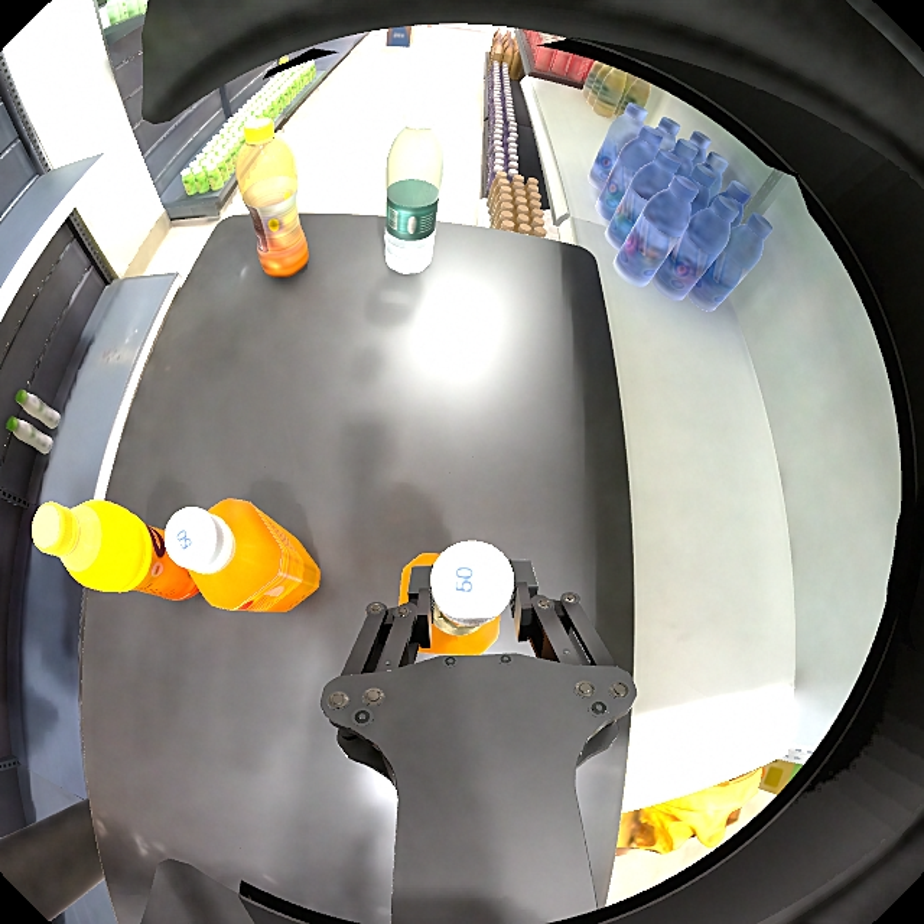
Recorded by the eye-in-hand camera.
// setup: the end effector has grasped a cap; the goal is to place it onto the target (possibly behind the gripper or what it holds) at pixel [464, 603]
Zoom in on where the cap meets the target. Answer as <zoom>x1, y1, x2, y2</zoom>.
<zoom>400, 530, 550, 680</zoom>
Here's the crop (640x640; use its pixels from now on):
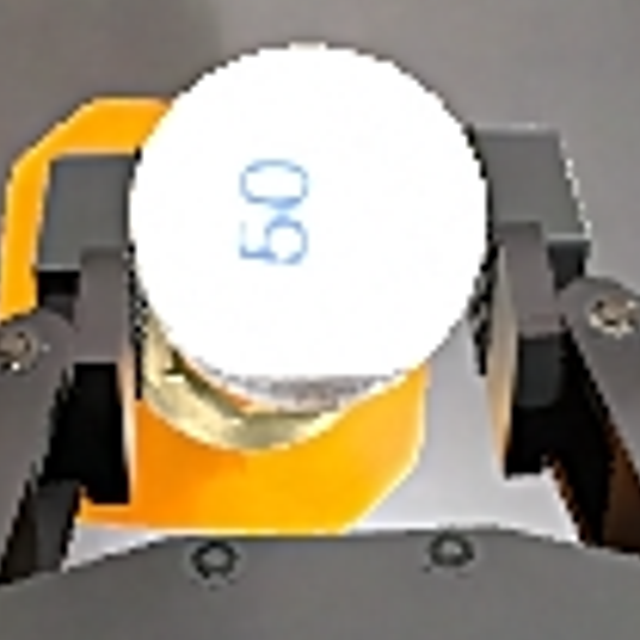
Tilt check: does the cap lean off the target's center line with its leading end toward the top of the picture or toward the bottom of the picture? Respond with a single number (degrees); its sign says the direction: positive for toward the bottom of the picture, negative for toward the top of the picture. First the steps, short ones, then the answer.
Leading end at (305, 249)
20 mm back along its center line: (308, 215)
If it were straight, that would be at (342, 237)
The difference has a component of 22.2 px toward the top of the picture
At about 11.16 px/mm, that's 22.2 / 11.16 = 2.0 mm
Its rear end leans asin(2.0 / 20) = 6° that way, so its leading end points toward the bottom of the picture
So: 6
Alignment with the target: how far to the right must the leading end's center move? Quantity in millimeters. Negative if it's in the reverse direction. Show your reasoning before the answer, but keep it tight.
Leading end at (305, 249), target at (276, 312)
Gap along the axis ≈ 25.3 mm
Pushed straight on, it lands at (268, 261)
Its miss has a component of 8.0 px to the left
Scale that way ≈ 8.82 px/mm
Offset = 8.0 / 8.82 = 0.9 mm
So: 0.9
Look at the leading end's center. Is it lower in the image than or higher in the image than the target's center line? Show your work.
Leading end at (305, 249), target at (276, 312)
Gap along the axis ≈ 25.3 mm
Pushed straight on, it lands at (268, 261)
Its miss has a component of 50.2 px toward the top of the picture
Scale that way ≈ 8.77 px/mm
Offset = 50.2 / 8.77 = 5.7 mm
So: higher
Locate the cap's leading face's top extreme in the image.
(304, 92)
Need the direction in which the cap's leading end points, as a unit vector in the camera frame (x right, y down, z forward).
[0.01, 0.44, 0.90]
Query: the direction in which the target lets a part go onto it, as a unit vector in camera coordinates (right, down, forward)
[-0.14, 0.34, 0.93]
